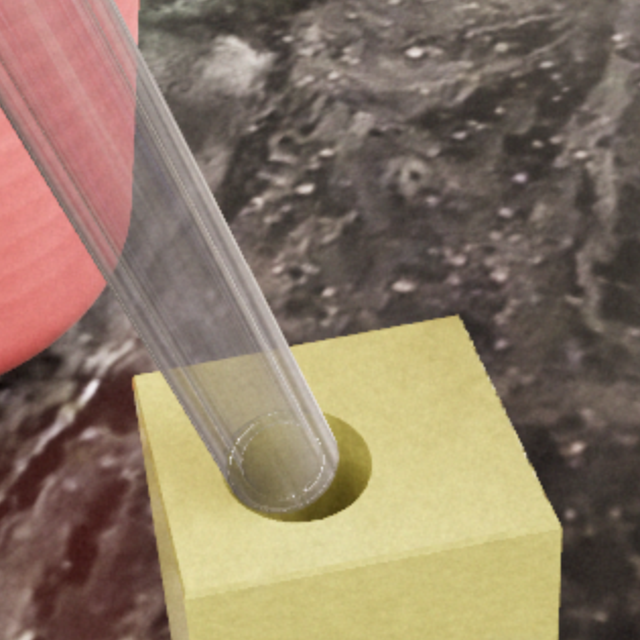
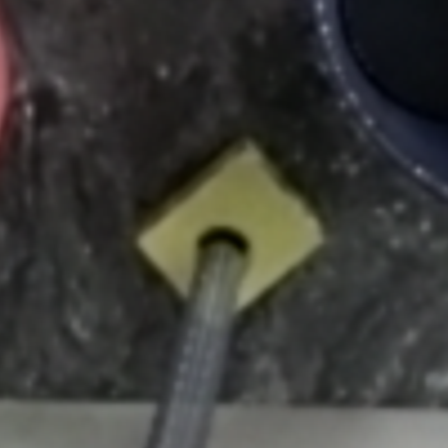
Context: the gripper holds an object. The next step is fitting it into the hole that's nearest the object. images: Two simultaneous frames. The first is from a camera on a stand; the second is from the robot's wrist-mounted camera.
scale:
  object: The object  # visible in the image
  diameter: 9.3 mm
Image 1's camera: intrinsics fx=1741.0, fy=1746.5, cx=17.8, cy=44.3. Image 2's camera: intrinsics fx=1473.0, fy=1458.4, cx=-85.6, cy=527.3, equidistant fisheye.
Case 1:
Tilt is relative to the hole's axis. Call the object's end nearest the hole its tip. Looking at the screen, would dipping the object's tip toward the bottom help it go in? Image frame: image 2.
Yes
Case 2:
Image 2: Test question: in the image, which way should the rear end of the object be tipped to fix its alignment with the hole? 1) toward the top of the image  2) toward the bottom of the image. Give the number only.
1
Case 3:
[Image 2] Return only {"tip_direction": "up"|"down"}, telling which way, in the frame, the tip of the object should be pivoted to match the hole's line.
{"tip_direction": "down"}
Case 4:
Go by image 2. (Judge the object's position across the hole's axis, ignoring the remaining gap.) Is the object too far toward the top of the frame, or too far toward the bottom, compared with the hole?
Too far toward the bottom
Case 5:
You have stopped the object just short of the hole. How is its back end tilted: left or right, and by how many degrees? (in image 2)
Left, 4°
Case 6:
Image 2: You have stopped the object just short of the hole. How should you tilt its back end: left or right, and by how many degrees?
Right, 4°
